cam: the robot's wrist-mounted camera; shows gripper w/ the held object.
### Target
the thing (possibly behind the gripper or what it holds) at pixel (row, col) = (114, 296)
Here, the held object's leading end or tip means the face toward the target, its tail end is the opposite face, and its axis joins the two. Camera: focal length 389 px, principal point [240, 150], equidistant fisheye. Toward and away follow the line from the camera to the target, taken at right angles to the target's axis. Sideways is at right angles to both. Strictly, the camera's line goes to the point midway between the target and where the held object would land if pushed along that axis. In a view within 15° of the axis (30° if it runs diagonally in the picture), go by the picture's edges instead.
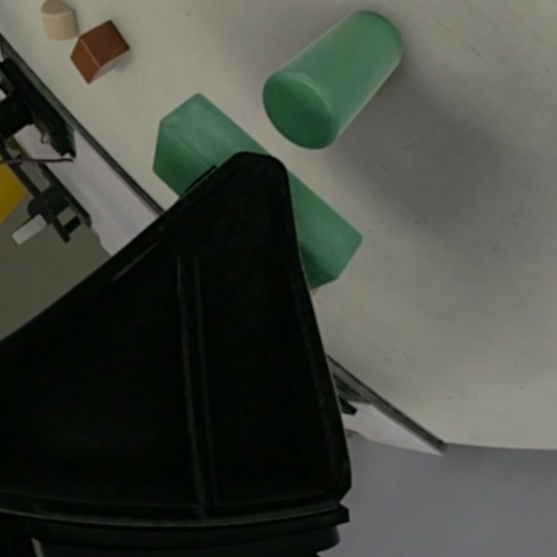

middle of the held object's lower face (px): [265, 183]
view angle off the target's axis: 49°
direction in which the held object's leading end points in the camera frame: [0.62, -0.58, 0.53]
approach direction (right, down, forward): [0.62, -0.58, 0.53]
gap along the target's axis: 25.8 mm
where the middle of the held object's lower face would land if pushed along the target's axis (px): [310, 135]
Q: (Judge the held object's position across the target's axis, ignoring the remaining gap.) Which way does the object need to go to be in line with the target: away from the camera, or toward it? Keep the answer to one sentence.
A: It needs to go toward the camera.
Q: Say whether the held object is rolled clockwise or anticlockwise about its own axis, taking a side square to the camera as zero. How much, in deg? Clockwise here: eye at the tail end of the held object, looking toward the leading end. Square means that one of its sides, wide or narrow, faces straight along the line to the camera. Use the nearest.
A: 3° anticlockwise
